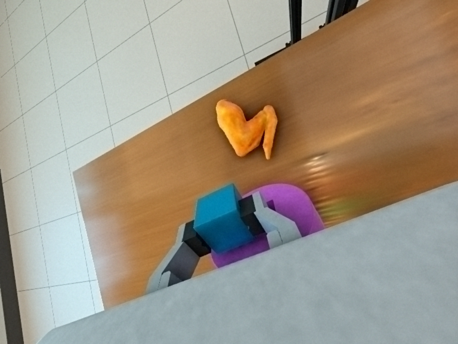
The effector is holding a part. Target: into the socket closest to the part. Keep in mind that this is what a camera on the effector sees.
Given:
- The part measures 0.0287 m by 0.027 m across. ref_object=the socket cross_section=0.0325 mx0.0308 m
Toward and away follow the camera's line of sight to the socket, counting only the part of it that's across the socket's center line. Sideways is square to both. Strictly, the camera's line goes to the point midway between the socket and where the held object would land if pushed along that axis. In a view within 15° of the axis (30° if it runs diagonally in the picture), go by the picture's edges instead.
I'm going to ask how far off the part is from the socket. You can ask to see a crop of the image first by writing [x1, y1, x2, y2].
[180, 180, 320, 320]
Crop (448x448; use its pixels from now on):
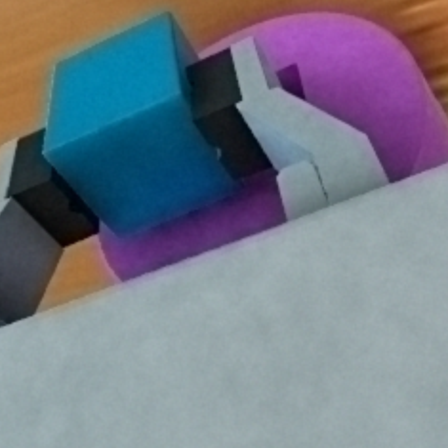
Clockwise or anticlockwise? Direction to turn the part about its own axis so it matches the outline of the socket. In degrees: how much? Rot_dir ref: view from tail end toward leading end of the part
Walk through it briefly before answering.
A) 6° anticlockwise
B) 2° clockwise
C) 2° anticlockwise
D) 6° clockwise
Across its leading end, its midline runs from (117, 189) to (235, 140)
Matched to the socket, that would run from (117, 184) to (235, 145)
So it's rolled about 6° anticlockwise
Answer: D
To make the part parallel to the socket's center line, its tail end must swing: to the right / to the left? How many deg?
3° left
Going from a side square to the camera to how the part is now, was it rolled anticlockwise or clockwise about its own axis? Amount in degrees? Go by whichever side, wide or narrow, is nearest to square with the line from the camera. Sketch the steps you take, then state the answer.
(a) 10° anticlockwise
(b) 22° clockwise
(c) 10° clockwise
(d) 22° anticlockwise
Across its leading end, its midline runs from (117, 189) to (235, 140)
Square to the camera, that would run from (122, 207) to (226, 124)
So it's rolled about 22° clockwise
Answer: b
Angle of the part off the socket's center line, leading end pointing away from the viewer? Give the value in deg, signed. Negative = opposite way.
6
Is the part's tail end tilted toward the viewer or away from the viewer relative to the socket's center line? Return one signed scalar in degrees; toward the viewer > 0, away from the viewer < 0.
6
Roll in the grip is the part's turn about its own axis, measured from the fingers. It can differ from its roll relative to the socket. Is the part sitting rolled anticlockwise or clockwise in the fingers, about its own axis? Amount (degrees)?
1° anticlockwise
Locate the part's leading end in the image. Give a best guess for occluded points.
(175, 165)
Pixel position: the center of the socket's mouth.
(240, 133)
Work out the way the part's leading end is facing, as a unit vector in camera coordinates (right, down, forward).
[0.46, 0.76, 0.46]
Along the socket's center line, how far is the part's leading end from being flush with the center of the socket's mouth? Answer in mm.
5.0 mm
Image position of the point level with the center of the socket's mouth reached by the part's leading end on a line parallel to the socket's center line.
(187, 179)
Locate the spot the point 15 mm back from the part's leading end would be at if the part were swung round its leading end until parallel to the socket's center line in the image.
(137, 119)
